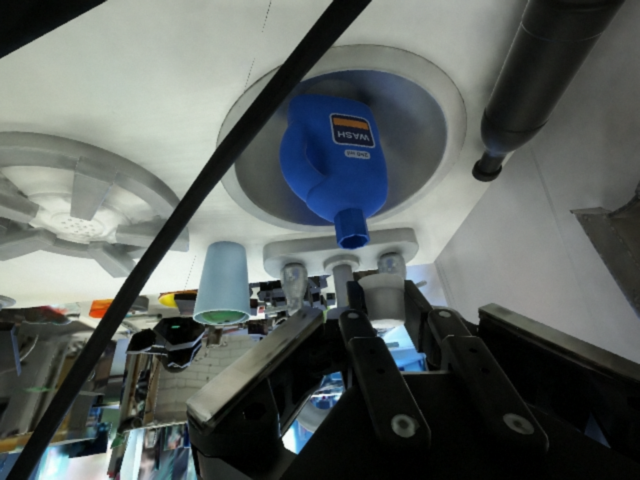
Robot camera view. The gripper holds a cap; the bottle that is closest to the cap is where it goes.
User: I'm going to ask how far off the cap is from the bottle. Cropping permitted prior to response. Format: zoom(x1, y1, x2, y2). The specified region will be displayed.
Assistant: zoom(280, 170, 450, 340)
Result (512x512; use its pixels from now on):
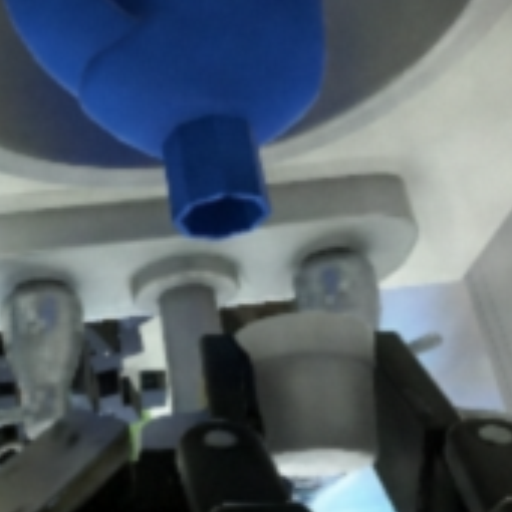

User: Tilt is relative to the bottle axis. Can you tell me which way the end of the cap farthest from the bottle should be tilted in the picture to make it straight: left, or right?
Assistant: Right
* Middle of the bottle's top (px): x=222, y=217
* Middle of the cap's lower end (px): x=301, y=337
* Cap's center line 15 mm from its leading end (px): x=309, y=418
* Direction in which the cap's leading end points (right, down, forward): [0.00, -0.87, 0.49]
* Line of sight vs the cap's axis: 69°
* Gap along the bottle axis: 29.1 mm
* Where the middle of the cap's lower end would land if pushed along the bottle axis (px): x=272, y=200
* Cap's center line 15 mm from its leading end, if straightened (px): x=319, y=417
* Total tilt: 6°
